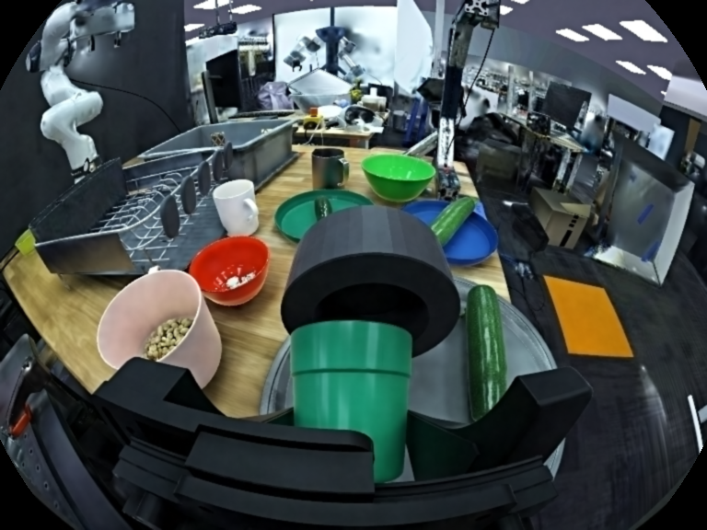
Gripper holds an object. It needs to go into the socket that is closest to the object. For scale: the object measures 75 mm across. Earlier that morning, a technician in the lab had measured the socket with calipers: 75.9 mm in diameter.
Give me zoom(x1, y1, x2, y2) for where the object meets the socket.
zoom(240, 250, 480, 490)
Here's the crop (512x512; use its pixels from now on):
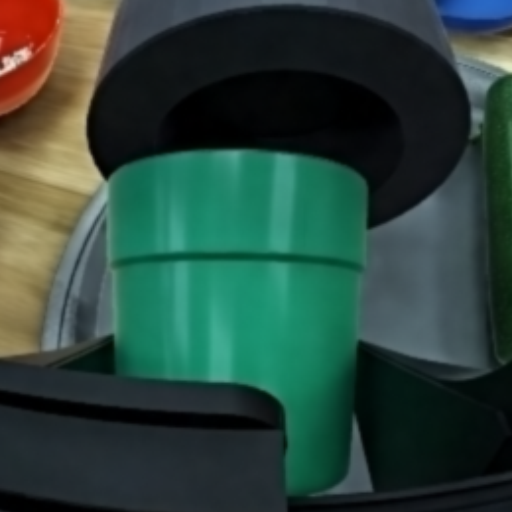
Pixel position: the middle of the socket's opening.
(280, 158)
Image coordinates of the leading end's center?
(237, 193)
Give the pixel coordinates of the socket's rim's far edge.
(277, 221)
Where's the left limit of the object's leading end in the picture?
(111, 190)
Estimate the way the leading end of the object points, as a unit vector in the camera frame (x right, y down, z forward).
[0.01, -0.84, 0.54]
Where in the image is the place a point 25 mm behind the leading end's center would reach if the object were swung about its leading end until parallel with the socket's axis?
(235, 270)
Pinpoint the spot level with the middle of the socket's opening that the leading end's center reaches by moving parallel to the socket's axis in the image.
(238, 160)
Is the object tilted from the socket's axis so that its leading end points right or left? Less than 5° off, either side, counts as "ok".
ok
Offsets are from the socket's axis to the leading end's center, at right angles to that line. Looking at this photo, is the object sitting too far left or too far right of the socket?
It's sitting too far left.
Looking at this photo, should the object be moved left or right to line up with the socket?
It should be moved right.
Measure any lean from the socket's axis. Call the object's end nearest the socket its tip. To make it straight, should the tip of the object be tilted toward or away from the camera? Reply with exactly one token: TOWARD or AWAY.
AWAY
